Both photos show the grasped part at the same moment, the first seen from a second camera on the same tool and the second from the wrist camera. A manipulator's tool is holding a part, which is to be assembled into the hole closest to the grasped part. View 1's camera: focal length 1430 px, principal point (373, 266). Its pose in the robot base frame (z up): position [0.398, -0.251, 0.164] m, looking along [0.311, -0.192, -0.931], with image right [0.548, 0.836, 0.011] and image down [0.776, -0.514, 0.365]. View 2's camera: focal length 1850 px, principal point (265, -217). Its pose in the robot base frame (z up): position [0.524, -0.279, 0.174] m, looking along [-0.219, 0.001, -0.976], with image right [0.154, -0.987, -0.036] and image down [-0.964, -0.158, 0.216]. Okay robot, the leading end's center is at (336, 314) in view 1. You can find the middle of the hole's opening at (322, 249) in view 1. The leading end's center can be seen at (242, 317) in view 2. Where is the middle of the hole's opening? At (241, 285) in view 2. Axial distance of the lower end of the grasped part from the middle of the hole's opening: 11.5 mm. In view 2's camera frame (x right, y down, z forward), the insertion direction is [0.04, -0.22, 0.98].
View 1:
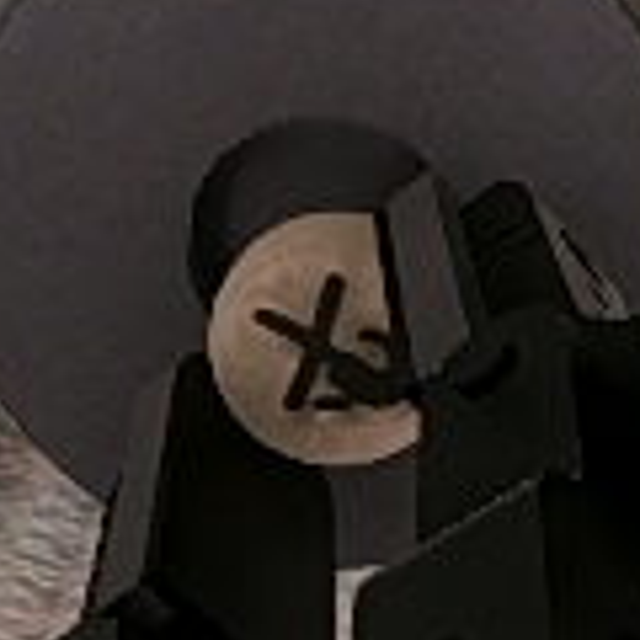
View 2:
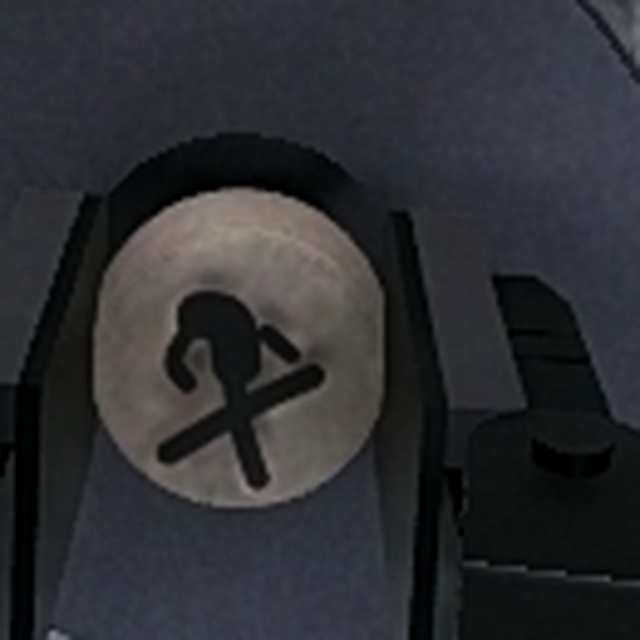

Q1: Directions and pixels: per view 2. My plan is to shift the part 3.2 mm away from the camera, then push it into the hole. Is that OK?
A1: No. Swing the part's tail end 4° away from the camera, pivoting on its leading end. Then make that move, and guide it straight in.
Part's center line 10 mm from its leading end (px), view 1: (339, 361)
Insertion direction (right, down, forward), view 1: [-0.01, -0.37, 0.93]
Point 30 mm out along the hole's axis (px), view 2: (222, 475)
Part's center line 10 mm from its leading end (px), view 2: (238, 370)
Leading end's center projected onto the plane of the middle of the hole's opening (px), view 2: (248, 254)
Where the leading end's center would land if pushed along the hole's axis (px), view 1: (338, 272)
